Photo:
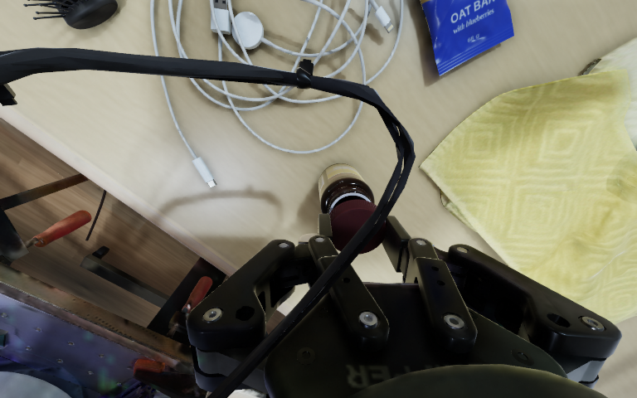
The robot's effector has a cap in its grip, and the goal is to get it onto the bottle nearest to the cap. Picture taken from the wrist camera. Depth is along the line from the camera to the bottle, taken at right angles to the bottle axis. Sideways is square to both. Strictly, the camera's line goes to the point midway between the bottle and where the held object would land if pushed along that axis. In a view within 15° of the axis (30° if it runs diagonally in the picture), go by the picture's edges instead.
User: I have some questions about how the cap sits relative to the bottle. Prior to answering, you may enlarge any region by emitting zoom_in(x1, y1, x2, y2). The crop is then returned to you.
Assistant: zoom_in(300, 170, 410, 280)
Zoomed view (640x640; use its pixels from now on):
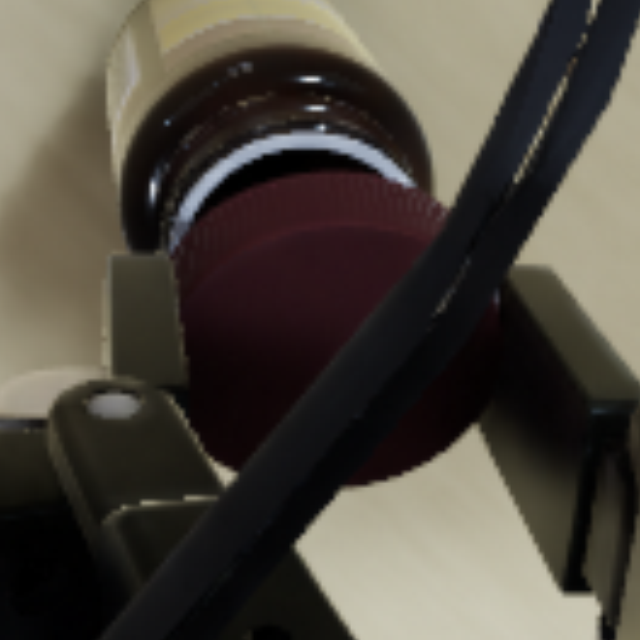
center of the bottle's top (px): (300, 259)
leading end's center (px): (320, 311)
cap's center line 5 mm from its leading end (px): (325, 337)
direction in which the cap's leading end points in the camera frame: [0.00, -0.53, 0.85]
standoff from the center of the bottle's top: 15.3 mm
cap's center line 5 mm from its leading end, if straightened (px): (327, 330)
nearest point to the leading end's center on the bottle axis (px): (320, 309)
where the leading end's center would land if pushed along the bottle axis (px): (300, 261)
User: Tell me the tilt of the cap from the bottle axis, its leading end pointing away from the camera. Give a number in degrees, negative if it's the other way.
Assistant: -10
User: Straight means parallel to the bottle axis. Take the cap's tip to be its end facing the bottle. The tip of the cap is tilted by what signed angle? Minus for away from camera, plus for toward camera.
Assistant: +10°
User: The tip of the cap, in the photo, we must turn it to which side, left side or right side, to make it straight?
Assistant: left
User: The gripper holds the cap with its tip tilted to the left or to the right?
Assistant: The tip is tilted to the right.
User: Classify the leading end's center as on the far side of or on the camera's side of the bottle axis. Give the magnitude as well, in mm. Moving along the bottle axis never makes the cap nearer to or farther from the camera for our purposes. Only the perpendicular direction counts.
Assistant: far side, 0.2 mm
